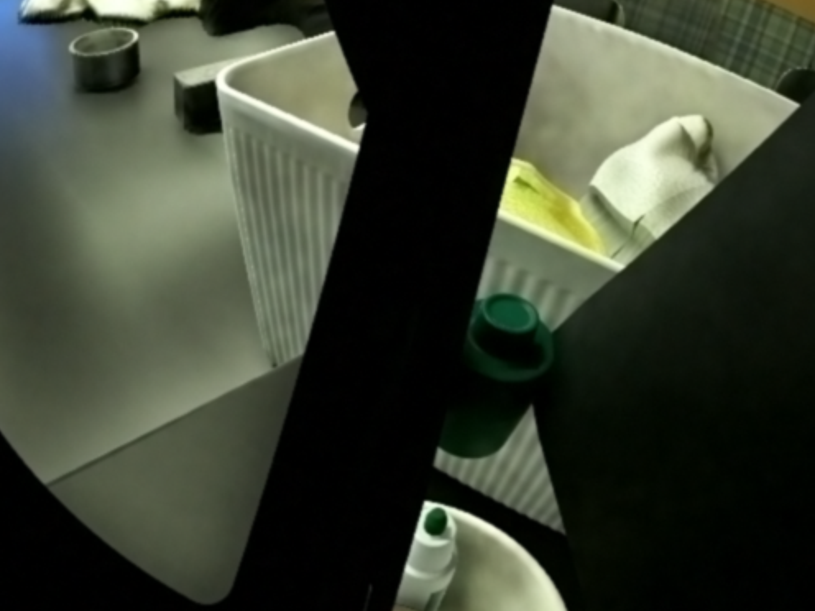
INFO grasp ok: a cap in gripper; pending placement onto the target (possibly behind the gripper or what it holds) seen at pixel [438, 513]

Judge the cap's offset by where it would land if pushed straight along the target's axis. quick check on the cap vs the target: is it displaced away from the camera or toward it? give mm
away from the camera, 6 mm

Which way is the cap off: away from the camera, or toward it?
away

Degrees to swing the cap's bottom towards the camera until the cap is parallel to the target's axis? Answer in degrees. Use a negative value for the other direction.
-3.5

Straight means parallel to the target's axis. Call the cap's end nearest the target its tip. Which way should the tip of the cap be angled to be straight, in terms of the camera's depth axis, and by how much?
Away from the camera, 3.5°
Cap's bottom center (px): (466, 423)
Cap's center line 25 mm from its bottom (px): (500, 331)
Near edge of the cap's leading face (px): (452, 457)
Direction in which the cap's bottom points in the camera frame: [-0.23, 0.82, 0.53]
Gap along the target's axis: 30 mm
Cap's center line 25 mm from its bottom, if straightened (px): (496, 337)
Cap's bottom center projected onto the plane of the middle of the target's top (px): (441, 490)
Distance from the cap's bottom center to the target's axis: 6 mm
